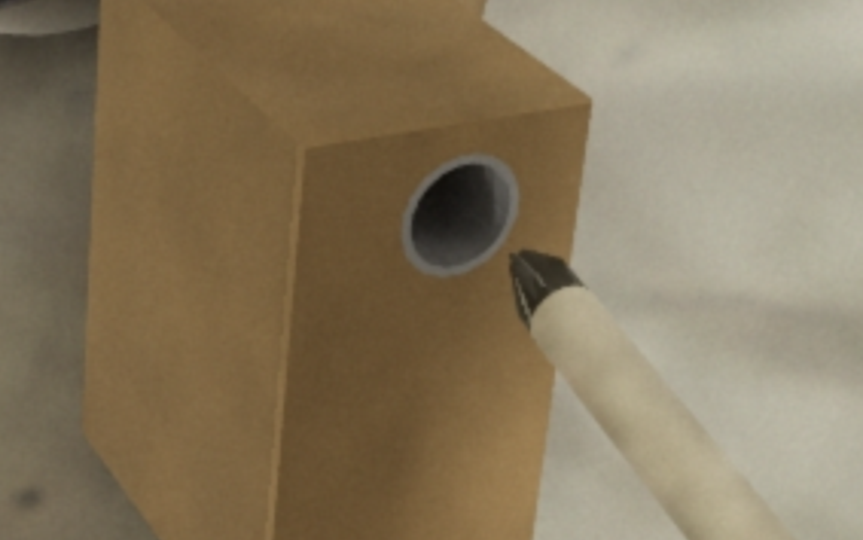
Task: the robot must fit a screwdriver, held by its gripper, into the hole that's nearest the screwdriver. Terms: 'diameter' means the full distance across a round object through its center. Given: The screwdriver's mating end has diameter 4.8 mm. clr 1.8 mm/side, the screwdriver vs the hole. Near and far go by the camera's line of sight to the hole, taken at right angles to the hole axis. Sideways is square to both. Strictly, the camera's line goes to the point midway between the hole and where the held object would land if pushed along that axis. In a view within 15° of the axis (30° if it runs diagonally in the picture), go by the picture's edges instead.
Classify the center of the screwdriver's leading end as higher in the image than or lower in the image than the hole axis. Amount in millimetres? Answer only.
0.3 mm higher
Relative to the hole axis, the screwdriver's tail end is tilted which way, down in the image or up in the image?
down
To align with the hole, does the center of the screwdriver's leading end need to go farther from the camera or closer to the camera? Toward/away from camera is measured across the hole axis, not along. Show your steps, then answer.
Leading end at (516, 257), hole at (461, 215)
Gap along the axis ≈ 13.2 mm
Pushed straight in, it lands at (419, 174)
Its miss has a component of 58.7 px closer to the camera
Scale that way ≈ 10.44 px/mm
Offset = 58.7 / 10.44 = 5.6 mm
Final answer: farther
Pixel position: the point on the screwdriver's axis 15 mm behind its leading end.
(622, 391)
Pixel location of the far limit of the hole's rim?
(493, 243)
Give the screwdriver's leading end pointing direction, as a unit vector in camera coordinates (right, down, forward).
[-0.51, -0.46, 0.73]
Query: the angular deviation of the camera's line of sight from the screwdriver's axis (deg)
44
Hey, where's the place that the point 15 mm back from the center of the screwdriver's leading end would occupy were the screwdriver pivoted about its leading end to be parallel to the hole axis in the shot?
(645, 368)
